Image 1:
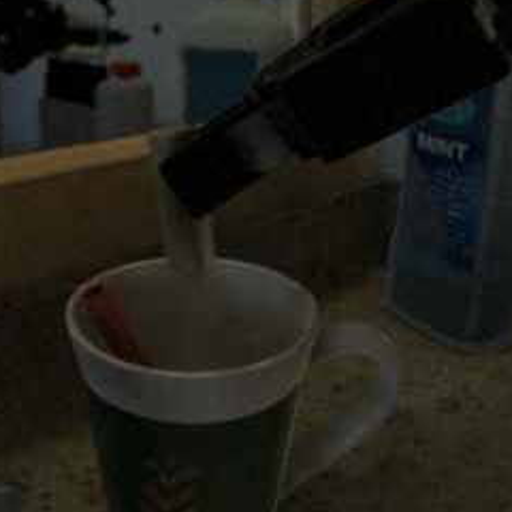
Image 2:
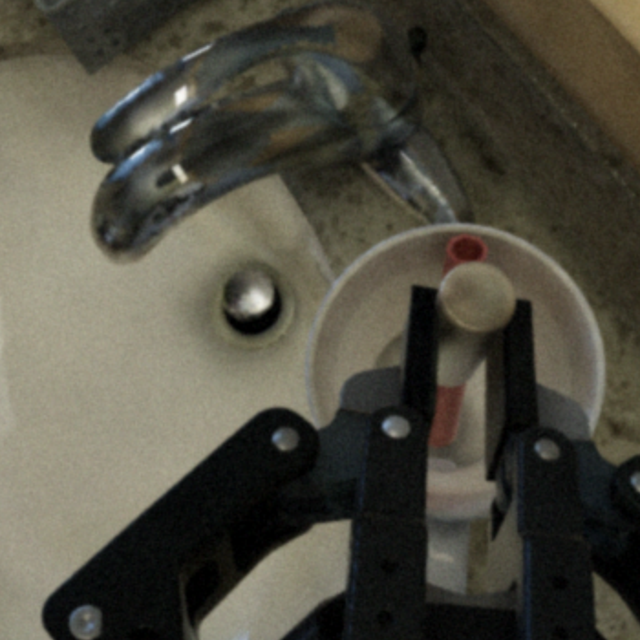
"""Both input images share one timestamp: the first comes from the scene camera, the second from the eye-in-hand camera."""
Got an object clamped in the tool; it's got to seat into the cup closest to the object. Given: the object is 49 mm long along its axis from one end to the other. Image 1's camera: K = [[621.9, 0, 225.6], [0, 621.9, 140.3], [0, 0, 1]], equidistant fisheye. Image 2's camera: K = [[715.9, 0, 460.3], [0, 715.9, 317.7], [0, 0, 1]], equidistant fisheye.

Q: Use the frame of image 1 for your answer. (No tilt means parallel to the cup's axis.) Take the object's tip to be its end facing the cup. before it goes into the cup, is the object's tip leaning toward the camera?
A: yes
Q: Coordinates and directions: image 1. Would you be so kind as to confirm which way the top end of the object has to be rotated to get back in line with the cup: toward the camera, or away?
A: Toward
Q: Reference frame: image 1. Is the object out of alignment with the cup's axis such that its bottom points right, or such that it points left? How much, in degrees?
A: Right, 9°
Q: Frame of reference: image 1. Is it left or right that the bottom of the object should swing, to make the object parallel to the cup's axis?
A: Left
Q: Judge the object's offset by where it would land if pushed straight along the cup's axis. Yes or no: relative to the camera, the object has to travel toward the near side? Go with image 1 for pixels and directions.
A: No
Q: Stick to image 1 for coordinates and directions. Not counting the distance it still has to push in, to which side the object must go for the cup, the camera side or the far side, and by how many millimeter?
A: To the far side, 4.0 mm.
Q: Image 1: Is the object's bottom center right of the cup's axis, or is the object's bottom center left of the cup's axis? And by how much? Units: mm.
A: Left, 0.2 mm
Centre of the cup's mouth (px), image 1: (193, 306)
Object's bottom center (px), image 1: (192, 266)
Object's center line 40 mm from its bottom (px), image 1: (175, 154)
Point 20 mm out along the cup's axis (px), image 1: (193, 255)
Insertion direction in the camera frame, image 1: [-0.02, 0.98, 0.22]
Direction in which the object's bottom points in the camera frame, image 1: [0.13, 0.98, 0.15]
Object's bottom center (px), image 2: (447, 358)
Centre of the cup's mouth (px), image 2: (458, 368)
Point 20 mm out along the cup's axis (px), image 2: (462, 359)
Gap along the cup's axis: 17.5 mm
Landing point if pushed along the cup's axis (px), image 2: (445, 366)
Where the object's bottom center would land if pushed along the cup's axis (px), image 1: (192, 311)
